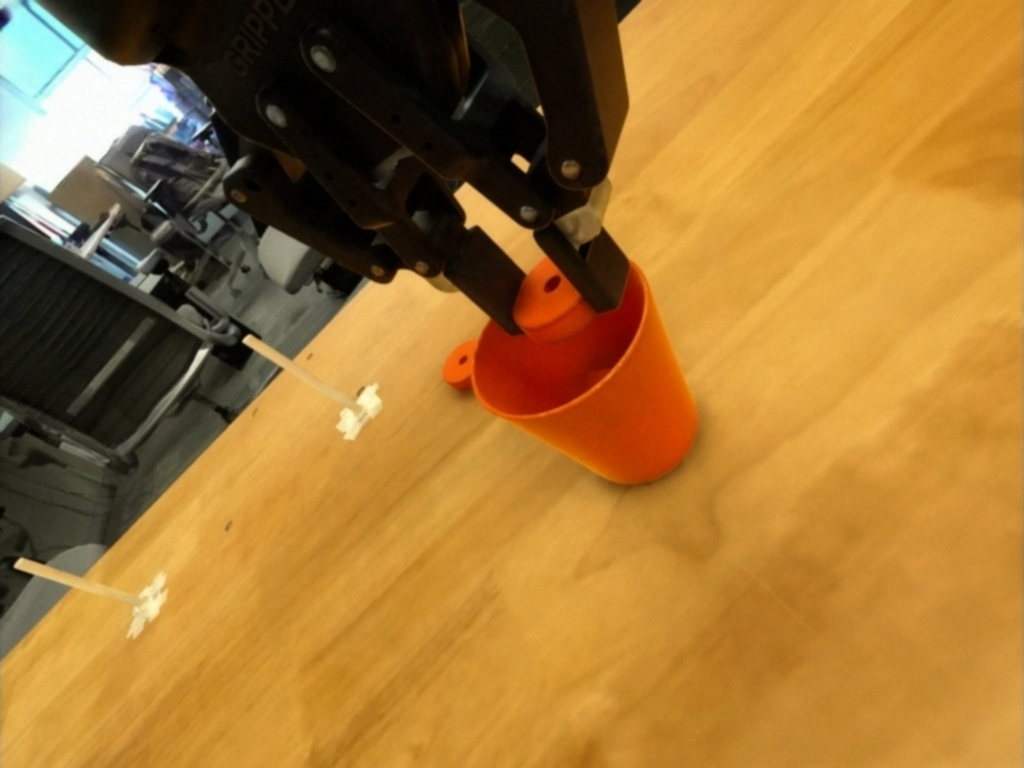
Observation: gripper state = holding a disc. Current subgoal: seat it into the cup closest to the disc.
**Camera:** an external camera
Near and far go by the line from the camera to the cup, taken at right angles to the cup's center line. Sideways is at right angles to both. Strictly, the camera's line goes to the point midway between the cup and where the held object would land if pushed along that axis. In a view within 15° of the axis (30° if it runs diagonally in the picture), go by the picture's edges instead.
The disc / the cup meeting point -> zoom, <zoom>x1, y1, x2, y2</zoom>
<zoom>380, 130, 810, 560</zoom>
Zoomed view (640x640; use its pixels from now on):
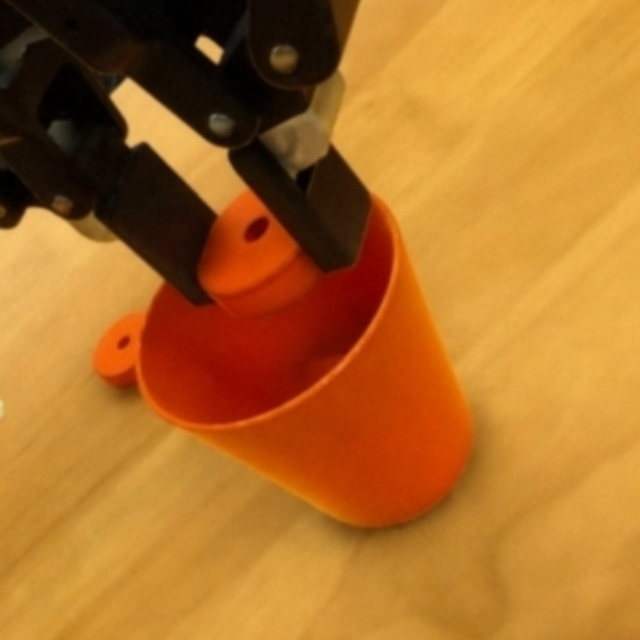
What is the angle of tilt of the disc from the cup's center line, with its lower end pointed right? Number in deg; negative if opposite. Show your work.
Lower end at (282, 256)
10 mm back along its center line: (257, 230)
If it were straight, that would be at (260, 228)
The difference has a component of 3.5 px left
At about 4.46 px/mm, that's 3.5 / 4.46 = 0.8 mm
Its rear end leans asin(0.8 / 10) = 5° that way, so its lower end points right
Answer: 5
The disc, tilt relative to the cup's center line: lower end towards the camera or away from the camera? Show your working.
If it were straight, the disc would be seen about 53° from end-on
It's seen about 56° from end-on
Its rear end leans 56 - 53 = 3° away from the camera, so its lower end points towards the camera
Answer: Towards
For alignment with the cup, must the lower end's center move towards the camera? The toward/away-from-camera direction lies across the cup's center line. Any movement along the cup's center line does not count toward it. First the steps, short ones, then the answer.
Lower end at (282, 256), cup at (255, 296)
Gap along the axis ≈ 11.8 mm
Pushed straight in, it lands at (306, 286)
Its miss has a component of 24.4 px towards the camera
Scale that way ≈ 2.51 px/mm
Offset = 24.4 / 2.51 = 9.7 mm
Answer: No
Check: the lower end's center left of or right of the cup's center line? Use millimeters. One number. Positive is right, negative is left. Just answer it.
11.4
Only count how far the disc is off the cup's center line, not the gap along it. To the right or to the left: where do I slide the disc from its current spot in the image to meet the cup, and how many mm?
To the left, 11.4 mm
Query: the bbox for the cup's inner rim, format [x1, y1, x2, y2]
[139, 185, 392, 423]
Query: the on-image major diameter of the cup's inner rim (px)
296
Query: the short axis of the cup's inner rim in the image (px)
183
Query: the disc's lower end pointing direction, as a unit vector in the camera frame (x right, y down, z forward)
[0.64, 0.51, 0.58]
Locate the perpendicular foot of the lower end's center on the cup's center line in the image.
(230, 268)
